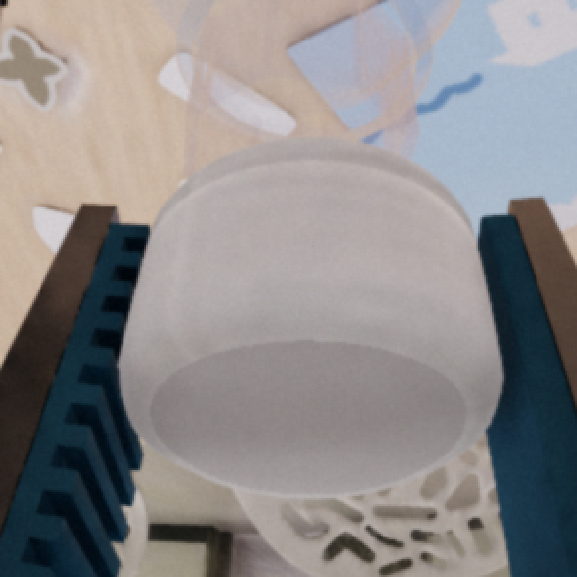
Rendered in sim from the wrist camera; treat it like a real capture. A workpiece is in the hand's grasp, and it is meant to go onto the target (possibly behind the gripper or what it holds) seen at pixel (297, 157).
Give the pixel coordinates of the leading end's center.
[312, 249]

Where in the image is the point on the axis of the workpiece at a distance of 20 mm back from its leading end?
[308, 413]

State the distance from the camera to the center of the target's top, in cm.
8.4 cm

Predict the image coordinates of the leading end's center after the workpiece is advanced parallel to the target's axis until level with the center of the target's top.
[315, 166]

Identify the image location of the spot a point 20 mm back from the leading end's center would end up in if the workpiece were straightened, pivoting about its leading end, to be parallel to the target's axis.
[305, 427]

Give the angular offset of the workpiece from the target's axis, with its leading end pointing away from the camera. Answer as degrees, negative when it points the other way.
8.0

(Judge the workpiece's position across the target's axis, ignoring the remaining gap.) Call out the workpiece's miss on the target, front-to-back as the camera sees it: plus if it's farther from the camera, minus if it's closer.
+2 mm

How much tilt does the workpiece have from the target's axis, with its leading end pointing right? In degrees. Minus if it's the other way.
-0.4

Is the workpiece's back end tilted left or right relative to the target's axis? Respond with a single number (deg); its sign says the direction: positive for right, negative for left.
0.4

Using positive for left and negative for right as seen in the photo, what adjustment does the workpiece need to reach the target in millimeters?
+2 mm

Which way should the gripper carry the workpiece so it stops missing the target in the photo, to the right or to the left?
It should carry it to the left.
